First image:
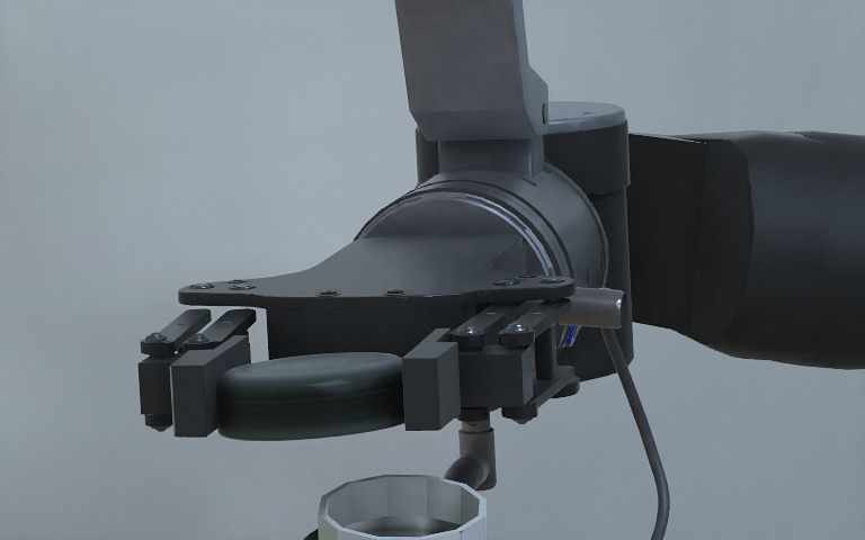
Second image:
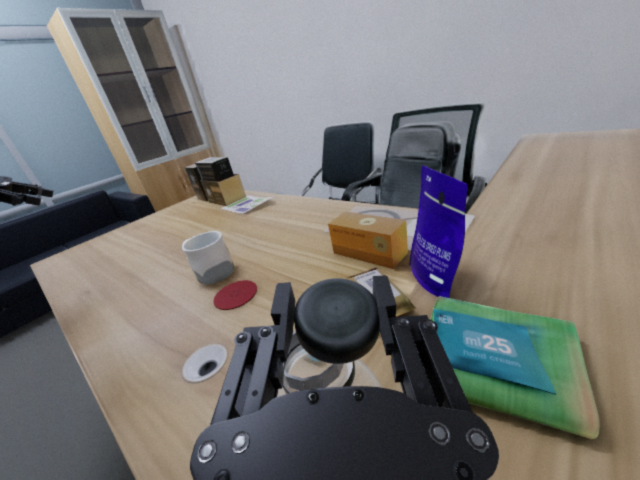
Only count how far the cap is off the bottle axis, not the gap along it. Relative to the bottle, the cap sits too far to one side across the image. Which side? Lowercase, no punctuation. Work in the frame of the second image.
right
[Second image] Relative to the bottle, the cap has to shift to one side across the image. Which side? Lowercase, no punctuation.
left
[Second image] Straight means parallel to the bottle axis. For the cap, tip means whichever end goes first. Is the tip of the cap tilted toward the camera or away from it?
away
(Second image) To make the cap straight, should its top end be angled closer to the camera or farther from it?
It should be angled farther from the camera.
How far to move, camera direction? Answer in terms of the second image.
4.1 mm away from the camera.
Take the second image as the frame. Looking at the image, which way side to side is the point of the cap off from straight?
Left
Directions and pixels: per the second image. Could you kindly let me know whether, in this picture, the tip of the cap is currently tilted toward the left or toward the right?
The tip is tilted toward the left.
